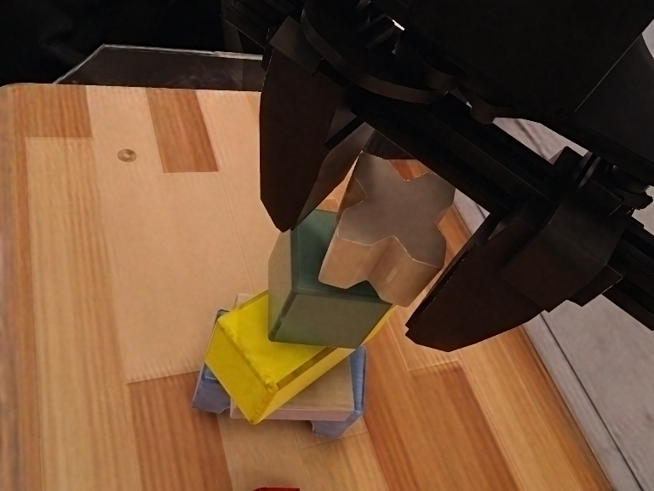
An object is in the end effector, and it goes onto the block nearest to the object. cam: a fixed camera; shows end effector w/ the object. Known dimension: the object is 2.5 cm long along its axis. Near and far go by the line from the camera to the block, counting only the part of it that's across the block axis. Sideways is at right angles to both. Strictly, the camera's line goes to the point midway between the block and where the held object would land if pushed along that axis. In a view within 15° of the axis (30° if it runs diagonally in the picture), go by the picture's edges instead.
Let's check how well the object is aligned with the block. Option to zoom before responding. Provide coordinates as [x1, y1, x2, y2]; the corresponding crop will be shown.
[220, 120, 500, 400]
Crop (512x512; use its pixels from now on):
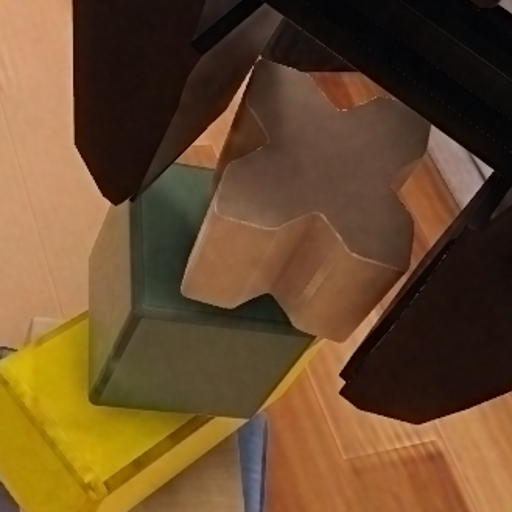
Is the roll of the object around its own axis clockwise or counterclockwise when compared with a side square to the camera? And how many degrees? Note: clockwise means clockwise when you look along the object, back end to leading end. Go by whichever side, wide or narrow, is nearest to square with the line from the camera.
15.1° counterclockwise
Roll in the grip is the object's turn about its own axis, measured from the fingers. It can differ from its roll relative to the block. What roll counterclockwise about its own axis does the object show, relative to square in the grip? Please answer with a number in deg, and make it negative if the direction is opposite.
+24.0
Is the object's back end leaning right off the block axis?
No
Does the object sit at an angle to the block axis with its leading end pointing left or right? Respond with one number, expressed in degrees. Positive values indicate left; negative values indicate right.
-1.8
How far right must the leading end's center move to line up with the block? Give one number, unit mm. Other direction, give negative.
-8
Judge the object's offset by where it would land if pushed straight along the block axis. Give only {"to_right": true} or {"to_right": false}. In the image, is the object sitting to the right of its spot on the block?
{"to_right": true}
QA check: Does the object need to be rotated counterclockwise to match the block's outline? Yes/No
Yes
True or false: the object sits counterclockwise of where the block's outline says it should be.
False.
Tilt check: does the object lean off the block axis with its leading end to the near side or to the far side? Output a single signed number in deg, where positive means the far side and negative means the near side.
+13.0
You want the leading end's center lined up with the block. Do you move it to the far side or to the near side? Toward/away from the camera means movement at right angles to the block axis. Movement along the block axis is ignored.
Far side
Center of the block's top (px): (224, 239)
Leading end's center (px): (279, 246)
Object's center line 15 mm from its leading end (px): (307, 197)
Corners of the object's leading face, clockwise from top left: (217, 153), (372, 200), (346, 346), (178, 296)
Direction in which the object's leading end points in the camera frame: [-0.18, 0.45, 0.88]
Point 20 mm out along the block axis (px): (271, 154)
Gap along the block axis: 6 mm
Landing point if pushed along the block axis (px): (264, 269)
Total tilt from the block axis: 13.1°
